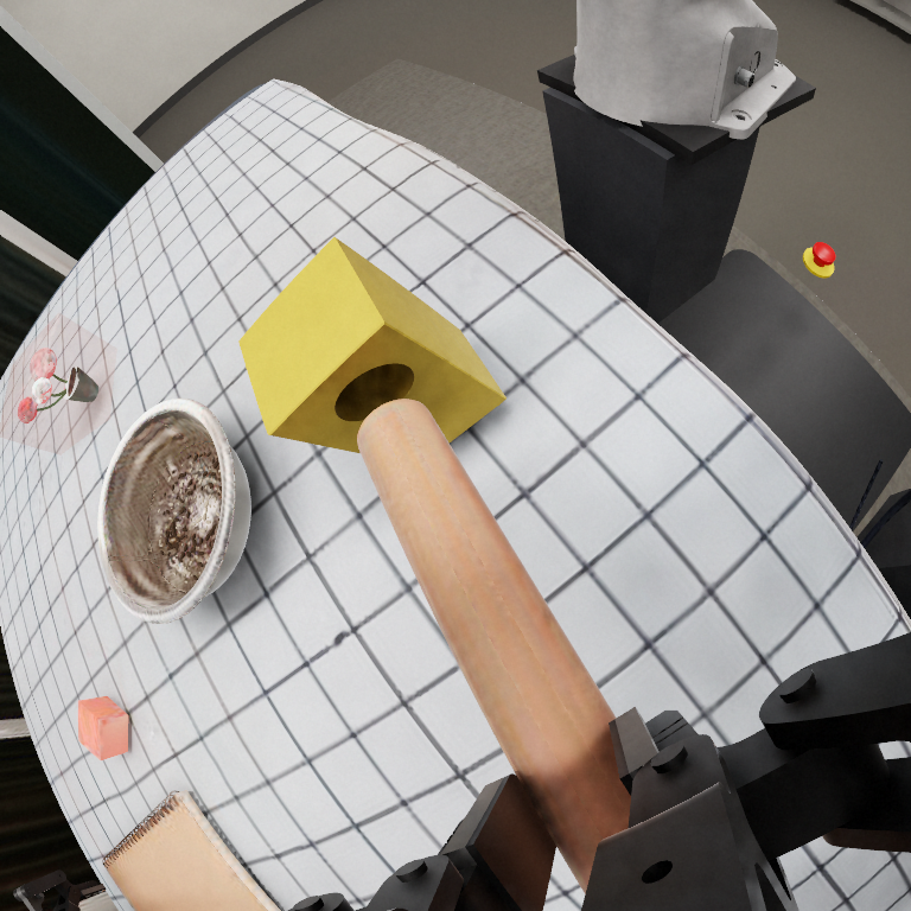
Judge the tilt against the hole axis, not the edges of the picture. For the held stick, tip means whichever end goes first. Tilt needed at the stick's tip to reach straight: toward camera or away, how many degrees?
Toward, 15°
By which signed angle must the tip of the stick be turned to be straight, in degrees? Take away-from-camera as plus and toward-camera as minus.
-15°
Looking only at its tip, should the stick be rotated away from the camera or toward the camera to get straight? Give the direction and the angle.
Toward the camera, 15°
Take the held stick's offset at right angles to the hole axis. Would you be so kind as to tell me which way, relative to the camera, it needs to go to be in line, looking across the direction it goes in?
Away from the camera
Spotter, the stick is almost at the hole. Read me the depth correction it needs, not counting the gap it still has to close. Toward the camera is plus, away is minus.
-6 mm
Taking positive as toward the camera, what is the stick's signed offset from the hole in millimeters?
+6 mm
